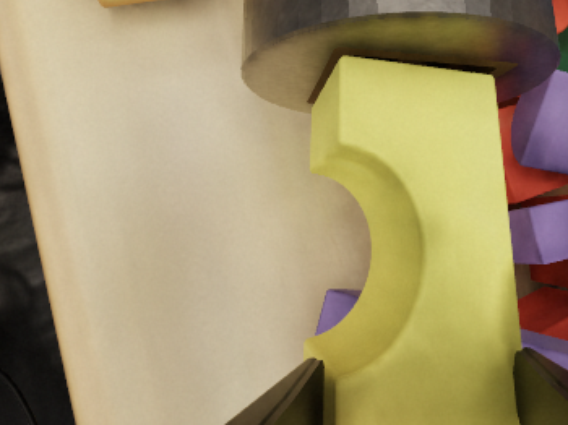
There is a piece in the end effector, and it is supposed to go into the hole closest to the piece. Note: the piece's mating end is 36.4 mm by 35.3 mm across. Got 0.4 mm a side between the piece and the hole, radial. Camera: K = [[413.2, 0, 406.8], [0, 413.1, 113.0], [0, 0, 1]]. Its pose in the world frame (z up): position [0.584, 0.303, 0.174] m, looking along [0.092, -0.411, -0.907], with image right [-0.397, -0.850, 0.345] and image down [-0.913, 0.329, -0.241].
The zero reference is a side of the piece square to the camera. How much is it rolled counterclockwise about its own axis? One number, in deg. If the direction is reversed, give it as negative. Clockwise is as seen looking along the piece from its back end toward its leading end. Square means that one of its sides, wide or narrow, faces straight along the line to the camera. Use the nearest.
-21
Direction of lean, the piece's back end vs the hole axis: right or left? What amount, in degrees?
left, 1°
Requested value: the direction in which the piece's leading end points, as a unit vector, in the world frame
[0.91, -0.40, -0.06]
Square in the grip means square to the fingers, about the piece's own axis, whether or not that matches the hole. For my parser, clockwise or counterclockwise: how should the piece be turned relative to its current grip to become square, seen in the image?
counterclockwise
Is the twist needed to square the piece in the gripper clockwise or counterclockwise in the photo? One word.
counterclockwise
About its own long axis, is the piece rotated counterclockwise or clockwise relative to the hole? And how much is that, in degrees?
clockwise, 1°
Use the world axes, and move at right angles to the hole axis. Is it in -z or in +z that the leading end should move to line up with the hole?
-z
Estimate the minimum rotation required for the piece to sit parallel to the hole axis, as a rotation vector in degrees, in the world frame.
[-1, -3, 2]
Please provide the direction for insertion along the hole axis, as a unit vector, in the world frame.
[0.93, -0.37, 0.00]
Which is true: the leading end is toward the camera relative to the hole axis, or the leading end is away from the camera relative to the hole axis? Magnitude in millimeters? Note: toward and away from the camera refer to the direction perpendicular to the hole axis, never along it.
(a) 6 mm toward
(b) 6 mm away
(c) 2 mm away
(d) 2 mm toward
a
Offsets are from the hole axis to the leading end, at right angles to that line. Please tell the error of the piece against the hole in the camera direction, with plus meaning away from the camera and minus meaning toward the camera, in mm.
-6 mm
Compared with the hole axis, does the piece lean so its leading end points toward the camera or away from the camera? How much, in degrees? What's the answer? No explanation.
away, 4°
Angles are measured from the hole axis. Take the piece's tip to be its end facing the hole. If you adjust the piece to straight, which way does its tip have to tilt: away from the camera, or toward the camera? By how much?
Toward the camera, 4 degrees
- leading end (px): [395, 91]
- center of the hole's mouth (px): [402, 85]
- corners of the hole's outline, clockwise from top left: [349, 55], [498, 67], [437, 105], [321, 100]
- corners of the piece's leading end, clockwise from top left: [340, 52], [495, 73], [431, 116], [311, 106]
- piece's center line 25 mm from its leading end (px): [398, 191]
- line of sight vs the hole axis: 72°
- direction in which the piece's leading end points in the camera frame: [-0.04, -0.95, 0.30]
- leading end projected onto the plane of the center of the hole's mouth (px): [395, 78]
